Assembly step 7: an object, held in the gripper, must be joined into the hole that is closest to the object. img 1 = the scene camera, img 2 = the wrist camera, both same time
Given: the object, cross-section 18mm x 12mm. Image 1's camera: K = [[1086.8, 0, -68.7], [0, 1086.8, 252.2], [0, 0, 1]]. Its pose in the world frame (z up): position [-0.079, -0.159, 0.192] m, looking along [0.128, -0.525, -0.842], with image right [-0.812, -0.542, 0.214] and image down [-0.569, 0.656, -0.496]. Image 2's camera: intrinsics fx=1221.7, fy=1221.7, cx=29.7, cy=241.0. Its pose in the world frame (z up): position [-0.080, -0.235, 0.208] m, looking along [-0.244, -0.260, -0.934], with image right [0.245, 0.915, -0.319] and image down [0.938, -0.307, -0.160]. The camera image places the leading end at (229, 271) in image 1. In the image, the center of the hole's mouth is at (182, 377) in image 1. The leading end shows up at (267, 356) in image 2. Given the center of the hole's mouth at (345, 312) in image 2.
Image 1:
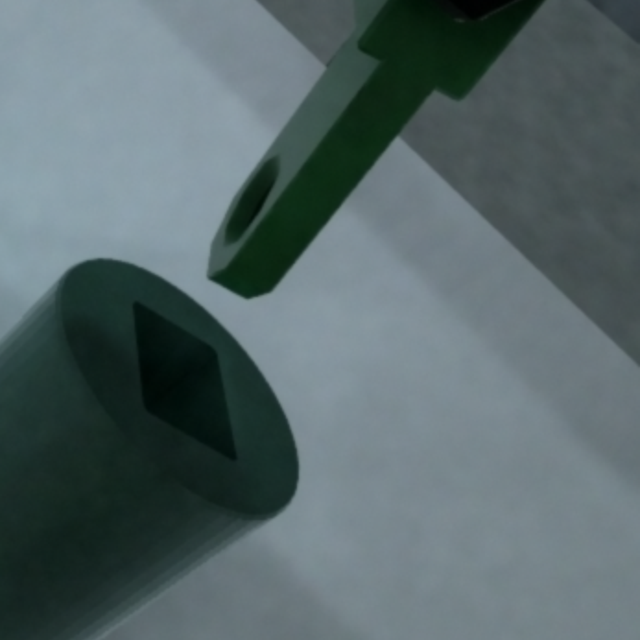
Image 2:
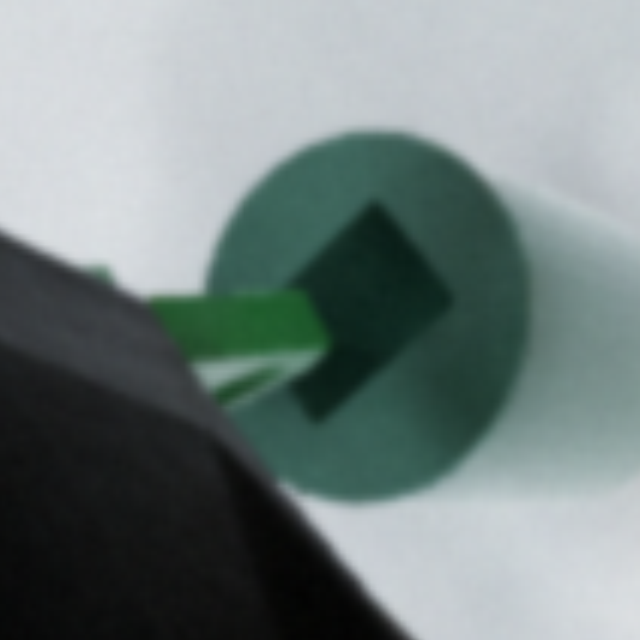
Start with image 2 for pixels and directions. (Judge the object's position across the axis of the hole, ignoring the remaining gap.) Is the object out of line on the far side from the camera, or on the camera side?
On the camera side, 1.4 mm.
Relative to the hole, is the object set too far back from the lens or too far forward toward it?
Too far forward toward the lens, 1.4 mm.
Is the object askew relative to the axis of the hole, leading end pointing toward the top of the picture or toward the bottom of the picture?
Up
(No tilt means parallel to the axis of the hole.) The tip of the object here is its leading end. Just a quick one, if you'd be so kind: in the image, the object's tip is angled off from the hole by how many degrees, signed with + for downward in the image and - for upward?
-7°
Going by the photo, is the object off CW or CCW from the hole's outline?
It's off 13° CW.
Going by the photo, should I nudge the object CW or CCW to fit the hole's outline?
Nudge it 13° CCW.
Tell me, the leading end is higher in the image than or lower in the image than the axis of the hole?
Lower
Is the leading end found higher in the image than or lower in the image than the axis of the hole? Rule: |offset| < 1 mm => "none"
Lower
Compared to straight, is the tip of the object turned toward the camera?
No
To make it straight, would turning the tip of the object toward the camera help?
Yes
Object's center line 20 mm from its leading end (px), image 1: (323, 147)
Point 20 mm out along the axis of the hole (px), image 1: (295, 281)
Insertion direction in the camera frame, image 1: [-0.55, 0.64, 0.54]
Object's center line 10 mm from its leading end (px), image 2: (216, 363)
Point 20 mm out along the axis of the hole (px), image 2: (233, 289)
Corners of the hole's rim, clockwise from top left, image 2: (247, 322), (376, 196), (458, 301), (315, 428)
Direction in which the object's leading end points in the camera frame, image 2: [0.63, 0.01, 0.78]
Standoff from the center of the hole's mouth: 14.7 mm
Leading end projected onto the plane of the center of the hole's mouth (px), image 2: (347, 369)
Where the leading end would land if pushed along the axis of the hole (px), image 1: (151, 341)
